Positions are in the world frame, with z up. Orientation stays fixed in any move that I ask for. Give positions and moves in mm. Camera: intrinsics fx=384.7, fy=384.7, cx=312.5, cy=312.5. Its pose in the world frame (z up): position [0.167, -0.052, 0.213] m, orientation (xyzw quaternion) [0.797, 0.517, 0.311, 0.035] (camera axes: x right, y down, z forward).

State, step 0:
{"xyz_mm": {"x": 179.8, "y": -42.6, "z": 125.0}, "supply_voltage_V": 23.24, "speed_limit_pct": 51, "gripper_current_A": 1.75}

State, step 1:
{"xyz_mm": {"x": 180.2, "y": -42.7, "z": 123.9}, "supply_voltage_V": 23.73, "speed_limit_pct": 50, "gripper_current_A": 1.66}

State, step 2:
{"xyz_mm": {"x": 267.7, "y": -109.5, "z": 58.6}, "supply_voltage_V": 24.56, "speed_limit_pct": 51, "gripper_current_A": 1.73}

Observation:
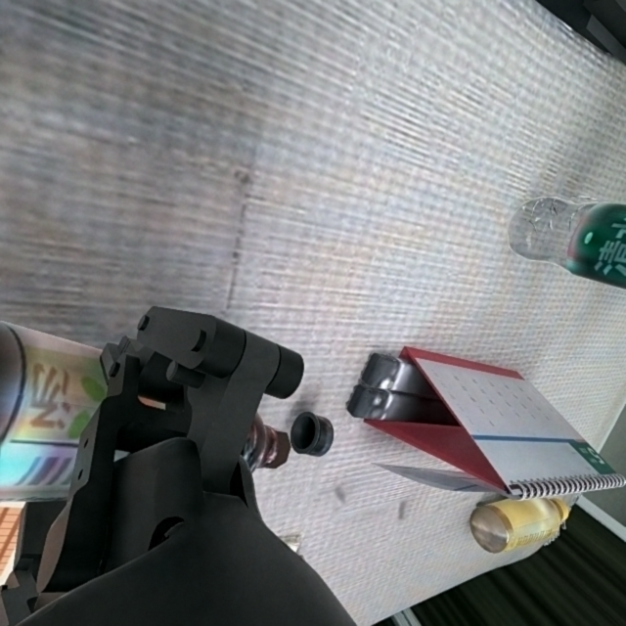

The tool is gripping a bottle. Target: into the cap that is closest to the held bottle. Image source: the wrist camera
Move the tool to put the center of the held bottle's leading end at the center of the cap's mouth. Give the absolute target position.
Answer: {"x": 290.2, "y": -85.9, "z": 39.6}
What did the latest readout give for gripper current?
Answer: 1.73 A
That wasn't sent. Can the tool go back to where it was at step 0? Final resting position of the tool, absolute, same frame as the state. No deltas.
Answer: {"x": 179.8, "y": -42.6, "z": 125.0}
